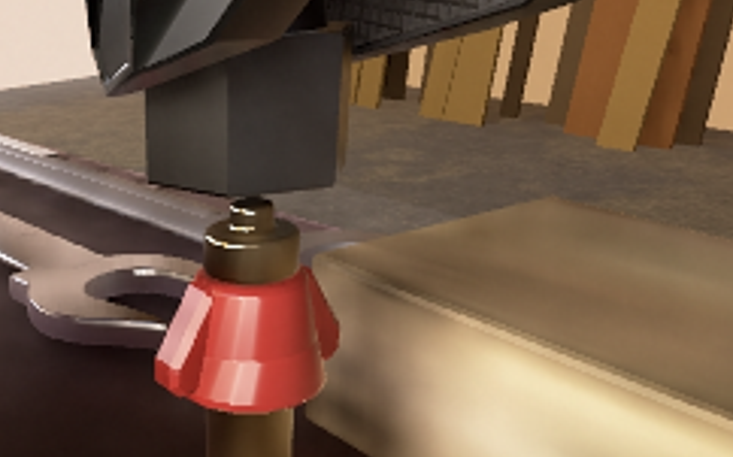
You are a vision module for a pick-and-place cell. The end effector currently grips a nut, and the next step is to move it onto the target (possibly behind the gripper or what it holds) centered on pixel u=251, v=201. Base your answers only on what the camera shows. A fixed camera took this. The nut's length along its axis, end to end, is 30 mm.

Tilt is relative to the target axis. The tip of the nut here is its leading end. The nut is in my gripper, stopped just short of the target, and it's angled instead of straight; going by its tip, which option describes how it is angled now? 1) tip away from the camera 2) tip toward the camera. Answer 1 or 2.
2
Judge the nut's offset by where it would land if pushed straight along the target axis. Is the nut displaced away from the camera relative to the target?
Yes
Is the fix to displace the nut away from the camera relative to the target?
No
